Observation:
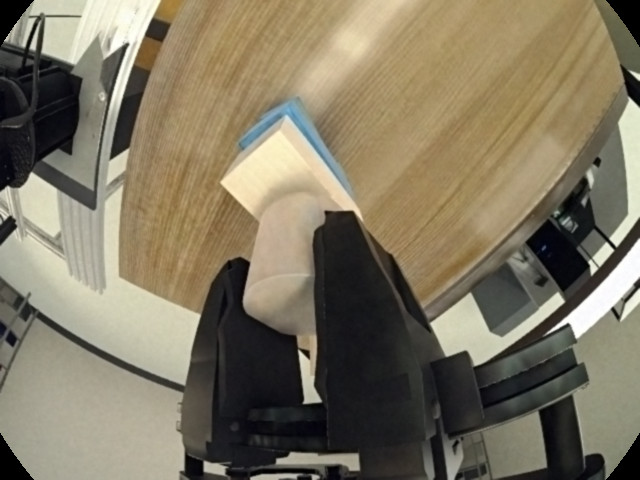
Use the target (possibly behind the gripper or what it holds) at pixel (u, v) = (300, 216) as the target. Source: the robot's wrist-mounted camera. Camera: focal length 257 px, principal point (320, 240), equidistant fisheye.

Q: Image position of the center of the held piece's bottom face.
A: (304, 228)
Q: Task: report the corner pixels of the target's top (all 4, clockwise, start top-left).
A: (217, 181), (279, 129), (372, 247), (315, 277)
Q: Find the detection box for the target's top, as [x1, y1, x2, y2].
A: [217, 129, 372, 277]
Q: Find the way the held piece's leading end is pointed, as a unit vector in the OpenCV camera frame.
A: [-0.01, -0.69, 0.72]
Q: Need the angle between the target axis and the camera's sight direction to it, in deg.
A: 33
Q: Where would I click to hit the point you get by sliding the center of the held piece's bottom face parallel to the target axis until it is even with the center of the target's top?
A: (305, 205)
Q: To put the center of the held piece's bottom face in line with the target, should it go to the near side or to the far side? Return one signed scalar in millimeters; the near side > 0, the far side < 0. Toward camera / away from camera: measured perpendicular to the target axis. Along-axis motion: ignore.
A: -5
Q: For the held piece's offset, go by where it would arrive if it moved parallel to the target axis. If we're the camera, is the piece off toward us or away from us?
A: toward us
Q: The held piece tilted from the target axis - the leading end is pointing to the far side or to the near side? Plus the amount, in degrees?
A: 5° to the near side
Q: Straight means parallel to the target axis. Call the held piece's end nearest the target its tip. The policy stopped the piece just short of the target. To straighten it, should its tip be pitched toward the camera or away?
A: Its tip should be pitched away from the camera.
